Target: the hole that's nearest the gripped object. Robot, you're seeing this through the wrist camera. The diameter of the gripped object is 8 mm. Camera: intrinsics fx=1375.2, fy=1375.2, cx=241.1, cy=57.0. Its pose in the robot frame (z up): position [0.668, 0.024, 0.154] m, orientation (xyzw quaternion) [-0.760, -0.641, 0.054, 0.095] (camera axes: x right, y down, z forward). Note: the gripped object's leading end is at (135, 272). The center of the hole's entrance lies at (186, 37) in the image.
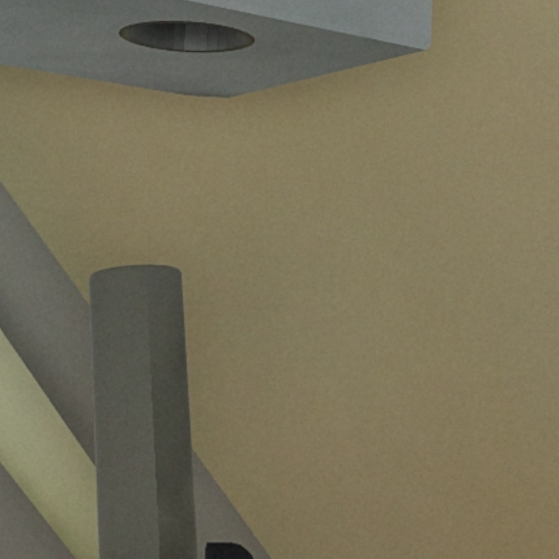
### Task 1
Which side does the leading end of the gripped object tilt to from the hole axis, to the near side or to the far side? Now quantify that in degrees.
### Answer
far side, 7°

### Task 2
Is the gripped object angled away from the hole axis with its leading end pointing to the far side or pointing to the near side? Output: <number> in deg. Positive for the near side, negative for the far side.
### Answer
-7
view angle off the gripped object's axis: 80°

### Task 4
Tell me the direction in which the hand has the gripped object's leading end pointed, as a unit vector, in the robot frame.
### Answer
[-0.99, 0.10, -0.11]

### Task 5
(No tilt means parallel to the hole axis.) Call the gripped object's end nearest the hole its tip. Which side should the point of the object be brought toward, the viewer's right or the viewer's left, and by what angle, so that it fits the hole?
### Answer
The viewer's right, 6°

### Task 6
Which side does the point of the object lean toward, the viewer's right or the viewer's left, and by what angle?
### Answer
The viewer's left, 6°
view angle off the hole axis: 77°
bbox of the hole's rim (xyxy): [128, 23, 245, 50]

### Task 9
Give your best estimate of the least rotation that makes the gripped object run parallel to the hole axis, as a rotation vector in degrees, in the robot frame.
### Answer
[1, 6, -7]
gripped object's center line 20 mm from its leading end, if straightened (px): (119, 514)
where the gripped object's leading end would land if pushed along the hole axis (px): (150, 36)
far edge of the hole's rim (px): (185, 50)

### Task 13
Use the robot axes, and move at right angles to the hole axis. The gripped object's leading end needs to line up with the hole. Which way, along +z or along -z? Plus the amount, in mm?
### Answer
0 mm
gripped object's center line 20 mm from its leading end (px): (146, 515)
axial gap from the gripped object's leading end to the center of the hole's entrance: 21 mm
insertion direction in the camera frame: [0.05, -0.98, 0.21]
